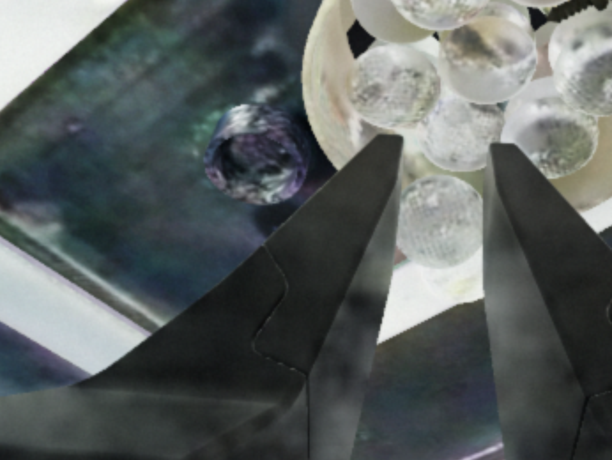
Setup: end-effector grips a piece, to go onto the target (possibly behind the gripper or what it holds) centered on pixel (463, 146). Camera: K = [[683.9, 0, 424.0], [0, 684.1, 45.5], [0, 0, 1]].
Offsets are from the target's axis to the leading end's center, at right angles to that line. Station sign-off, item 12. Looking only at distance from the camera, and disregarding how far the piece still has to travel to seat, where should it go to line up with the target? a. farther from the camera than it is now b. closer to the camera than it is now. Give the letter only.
b
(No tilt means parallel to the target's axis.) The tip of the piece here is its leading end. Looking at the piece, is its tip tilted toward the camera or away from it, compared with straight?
away
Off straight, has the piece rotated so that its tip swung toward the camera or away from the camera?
Away from the camera
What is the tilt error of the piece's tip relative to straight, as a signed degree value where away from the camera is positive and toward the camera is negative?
+22°
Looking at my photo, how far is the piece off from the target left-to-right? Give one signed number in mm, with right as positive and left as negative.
-4 mm
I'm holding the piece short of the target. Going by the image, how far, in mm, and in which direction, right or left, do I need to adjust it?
4 mm, right
